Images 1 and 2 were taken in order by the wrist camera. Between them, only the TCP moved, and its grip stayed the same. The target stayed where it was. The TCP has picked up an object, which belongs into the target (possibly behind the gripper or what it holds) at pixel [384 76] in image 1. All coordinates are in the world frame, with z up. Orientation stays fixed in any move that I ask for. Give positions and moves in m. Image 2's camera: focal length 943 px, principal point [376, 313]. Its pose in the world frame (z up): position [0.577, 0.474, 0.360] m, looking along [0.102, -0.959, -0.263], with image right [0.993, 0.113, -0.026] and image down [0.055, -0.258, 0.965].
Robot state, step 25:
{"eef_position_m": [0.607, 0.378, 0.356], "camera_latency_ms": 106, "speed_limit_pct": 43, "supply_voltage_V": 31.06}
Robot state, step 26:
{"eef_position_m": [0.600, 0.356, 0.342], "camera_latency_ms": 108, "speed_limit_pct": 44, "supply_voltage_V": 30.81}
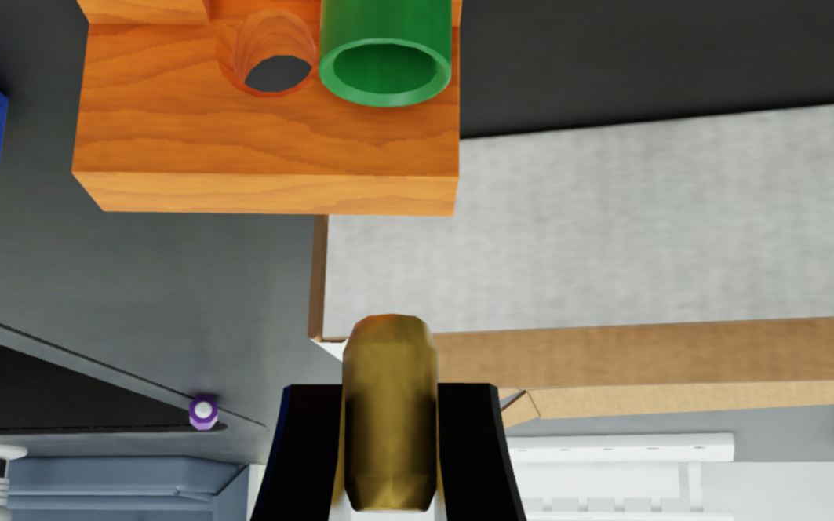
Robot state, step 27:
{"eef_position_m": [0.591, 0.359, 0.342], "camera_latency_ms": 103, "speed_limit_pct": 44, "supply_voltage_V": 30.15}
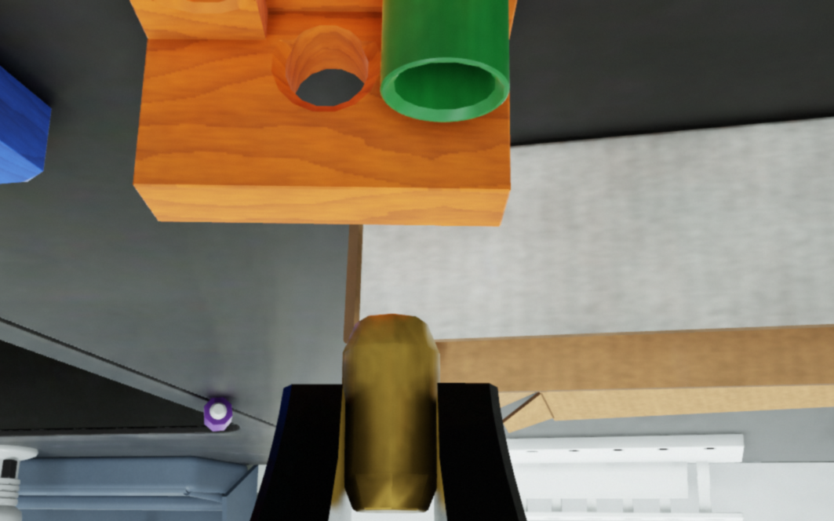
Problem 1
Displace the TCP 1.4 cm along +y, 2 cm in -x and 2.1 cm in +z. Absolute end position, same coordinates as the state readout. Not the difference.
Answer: [0.571, 0.373, 0.363]
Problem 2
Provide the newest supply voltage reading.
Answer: 30.15 V
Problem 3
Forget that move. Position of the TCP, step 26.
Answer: [0.600, 0.356, 0.342]
